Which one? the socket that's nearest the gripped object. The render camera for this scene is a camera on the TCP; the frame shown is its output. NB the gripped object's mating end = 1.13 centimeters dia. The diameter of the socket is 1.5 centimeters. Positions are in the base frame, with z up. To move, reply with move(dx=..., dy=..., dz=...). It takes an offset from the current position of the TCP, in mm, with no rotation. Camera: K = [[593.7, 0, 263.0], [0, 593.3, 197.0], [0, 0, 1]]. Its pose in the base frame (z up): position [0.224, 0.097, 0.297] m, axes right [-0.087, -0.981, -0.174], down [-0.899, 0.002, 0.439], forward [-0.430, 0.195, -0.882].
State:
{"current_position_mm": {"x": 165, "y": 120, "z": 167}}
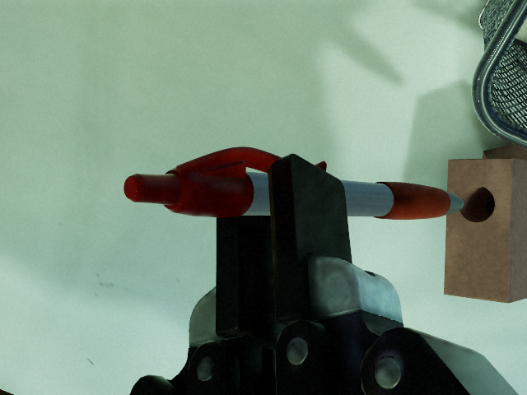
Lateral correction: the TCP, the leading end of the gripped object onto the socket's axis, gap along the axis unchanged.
move(dx=-1, dy=4, dz=-3)
